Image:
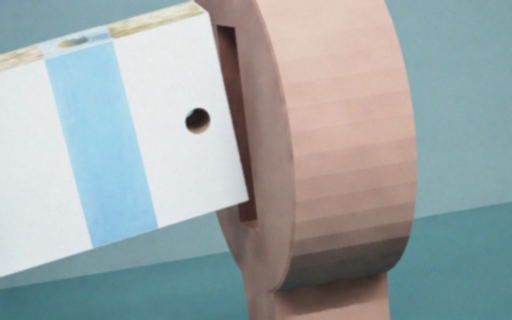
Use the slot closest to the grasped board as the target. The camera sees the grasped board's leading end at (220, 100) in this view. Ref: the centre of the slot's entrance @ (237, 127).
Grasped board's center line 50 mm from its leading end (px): (38, 154)
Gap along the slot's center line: 5 mm
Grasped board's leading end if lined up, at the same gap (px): (218, 130)
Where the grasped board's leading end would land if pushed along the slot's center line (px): (239, 97)
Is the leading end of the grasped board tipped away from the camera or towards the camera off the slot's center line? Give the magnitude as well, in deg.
Towards, 3 degrees
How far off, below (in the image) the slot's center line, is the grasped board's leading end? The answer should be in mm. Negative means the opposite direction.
-8
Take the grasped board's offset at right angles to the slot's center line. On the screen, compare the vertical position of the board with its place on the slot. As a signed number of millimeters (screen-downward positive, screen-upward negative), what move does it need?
+8 mm
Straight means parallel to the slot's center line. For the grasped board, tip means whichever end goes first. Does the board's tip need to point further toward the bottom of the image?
Yes
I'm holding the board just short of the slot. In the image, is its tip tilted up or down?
Up
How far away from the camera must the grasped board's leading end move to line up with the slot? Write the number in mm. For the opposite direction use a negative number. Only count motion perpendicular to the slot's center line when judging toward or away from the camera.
7
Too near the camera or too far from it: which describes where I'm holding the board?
Too near the camera.
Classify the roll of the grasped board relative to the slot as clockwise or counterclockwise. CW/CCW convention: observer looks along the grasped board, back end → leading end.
Clockwise
